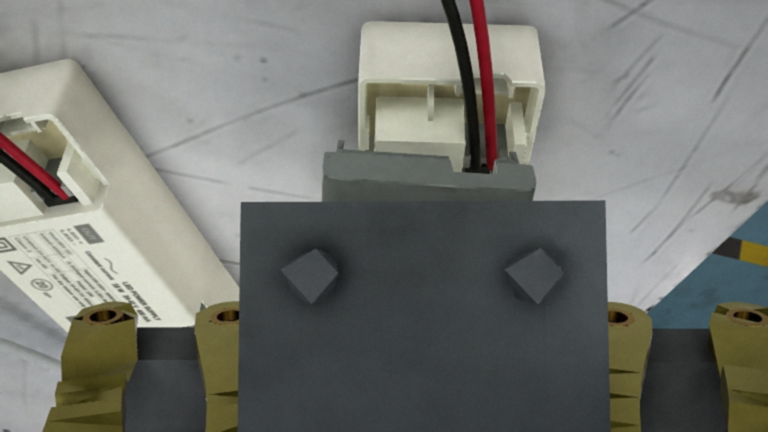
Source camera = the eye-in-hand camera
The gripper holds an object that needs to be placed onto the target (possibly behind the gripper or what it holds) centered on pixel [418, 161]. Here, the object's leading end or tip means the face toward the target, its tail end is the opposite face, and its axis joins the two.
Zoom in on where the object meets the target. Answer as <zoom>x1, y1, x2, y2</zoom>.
<zoom>260, 30, 570, 340</zoom>
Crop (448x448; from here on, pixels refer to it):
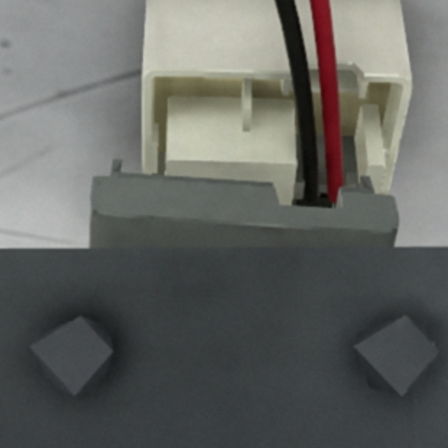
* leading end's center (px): (234,226)
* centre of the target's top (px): (228,189)
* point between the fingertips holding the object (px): (230,332)
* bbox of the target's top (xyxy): [164, 159, 297, 218]
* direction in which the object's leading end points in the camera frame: [0.02, -0.64, 0.77]
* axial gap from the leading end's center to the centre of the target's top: 12.4 mm
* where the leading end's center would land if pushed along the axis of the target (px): (233,164)
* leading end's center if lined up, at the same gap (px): (229,251)
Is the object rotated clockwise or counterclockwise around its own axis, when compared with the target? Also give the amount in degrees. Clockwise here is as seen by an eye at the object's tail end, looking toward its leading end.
clockwise, 3°
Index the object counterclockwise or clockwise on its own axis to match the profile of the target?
counterclockwise
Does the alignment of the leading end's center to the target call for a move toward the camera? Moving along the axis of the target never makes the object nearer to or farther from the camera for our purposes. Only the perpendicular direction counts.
no
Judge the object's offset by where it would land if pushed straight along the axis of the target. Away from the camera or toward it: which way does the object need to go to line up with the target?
away
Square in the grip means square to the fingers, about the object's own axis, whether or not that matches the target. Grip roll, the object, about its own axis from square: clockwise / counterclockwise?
clockwise
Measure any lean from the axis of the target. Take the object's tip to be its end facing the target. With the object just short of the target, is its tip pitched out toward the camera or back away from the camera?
Back away from the camera
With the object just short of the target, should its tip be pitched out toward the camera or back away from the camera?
Out toward the camera
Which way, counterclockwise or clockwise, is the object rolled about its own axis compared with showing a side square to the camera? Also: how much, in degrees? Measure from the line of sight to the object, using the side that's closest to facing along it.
clockwise, 6°
